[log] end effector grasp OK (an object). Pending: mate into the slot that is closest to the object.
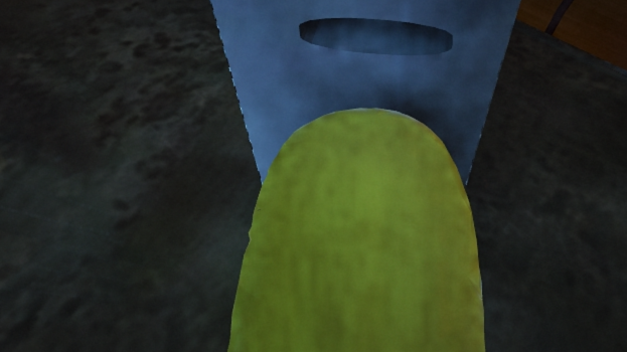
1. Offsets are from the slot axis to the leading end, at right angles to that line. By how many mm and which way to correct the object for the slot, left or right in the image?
1 mm left
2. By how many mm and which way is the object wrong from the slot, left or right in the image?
1 mm right
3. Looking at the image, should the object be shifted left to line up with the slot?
Yes
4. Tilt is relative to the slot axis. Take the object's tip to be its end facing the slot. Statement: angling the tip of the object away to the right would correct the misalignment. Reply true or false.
true
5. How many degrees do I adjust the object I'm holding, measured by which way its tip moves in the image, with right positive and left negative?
8°
